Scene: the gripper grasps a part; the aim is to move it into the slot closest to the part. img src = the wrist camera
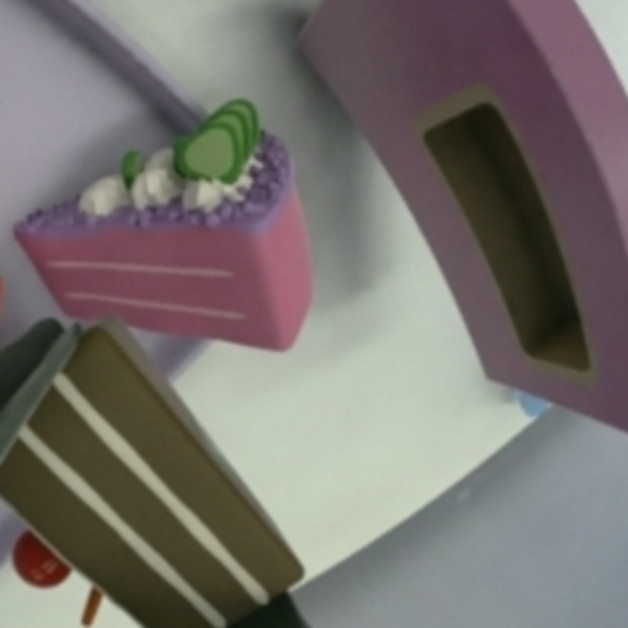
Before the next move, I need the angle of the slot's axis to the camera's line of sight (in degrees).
50°
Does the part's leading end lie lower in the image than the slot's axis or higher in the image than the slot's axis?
Higher
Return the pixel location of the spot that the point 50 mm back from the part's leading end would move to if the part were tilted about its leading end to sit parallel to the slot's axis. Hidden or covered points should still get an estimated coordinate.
(30, 567)
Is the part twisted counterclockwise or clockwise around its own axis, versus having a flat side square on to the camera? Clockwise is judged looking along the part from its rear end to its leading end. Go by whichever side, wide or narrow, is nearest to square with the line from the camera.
Clockwise
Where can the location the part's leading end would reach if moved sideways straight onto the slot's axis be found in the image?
(224, 458)
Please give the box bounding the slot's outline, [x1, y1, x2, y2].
[418, 98, 597, 376]
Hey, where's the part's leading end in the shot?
(215, 445)
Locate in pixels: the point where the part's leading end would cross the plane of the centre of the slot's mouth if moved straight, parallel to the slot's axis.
(512, 233)
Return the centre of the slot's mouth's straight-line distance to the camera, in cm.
11.8 cm
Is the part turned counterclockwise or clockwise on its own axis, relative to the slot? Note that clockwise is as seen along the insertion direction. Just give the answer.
Clockwise
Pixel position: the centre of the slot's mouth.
(517, 247)
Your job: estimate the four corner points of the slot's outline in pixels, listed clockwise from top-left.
(418, 133), (491, 98), (597, 376), (521, 355)
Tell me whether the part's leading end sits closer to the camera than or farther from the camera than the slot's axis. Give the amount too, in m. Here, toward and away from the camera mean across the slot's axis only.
Closer, 0.0016 m
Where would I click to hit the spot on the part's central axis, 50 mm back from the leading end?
(32, 572)
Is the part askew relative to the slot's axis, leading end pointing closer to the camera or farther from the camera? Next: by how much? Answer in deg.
Farther, 1°
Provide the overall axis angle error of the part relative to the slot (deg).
2°
